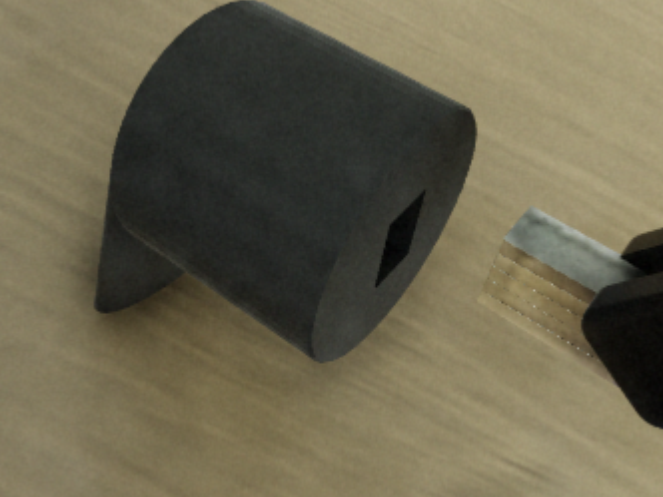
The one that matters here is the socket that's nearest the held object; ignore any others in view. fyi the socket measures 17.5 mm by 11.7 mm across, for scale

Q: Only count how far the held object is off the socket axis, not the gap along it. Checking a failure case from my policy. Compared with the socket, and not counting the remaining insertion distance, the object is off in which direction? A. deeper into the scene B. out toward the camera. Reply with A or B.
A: B

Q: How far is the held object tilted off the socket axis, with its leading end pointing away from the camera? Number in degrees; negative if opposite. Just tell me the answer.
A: 0

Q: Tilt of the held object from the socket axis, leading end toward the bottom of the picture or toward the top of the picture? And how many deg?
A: 0°
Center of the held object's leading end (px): (501,253)
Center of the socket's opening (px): (399,240)
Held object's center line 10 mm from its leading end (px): (556,285)
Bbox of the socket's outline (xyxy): [373, 188, 426, 290]
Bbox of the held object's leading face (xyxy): [475, 204, 529, 301]
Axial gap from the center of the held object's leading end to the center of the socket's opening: 17 mm
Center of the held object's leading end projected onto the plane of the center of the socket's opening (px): (413,202)
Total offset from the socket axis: 8 mm
